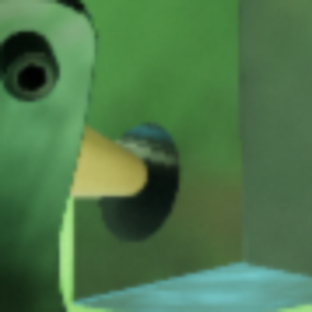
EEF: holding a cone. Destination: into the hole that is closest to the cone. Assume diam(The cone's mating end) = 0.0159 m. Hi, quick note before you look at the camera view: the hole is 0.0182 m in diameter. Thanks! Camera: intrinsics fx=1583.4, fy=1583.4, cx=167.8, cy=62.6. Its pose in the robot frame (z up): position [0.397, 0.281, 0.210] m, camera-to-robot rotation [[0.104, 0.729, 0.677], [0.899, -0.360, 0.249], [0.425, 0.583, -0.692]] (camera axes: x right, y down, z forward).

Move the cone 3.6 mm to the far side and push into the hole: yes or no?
No. Tilt the cone's back end 4° to the near side, pivoting on its leading end. Then make that move, and slide it straight in.
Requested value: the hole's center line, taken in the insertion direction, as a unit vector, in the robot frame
[0.67, 0.74, 0.00]
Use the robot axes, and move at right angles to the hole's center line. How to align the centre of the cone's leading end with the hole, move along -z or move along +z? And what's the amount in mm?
-z, 2.7 mm
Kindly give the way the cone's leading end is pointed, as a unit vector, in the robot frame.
[0.66, 0.75, 0.08]
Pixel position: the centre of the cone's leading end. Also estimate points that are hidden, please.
(142, 178)
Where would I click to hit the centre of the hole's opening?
(138, 182)
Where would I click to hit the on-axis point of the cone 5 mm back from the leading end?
(114, 171)
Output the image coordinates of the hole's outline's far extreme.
(101, 173)
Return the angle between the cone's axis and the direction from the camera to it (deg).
54°
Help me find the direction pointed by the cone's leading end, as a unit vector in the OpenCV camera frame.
[0.78, 0.25, 0.58]
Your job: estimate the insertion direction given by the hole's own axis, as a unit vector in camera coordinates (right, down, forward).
[0.74, 0.22, 0.64]
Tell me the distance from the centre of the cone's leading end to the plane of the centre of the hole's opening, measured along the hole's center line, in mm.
2.5 mm
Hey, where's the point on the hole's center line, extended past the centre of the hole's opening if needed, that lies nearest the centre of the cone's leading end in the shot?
(125, 179)
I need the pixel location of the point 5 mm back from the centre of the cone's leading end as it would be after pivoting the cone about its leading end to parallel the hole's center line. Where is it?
(116, 172)
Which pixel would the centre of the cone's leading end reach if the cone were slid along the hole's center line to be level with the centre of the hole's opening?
(154, 181)
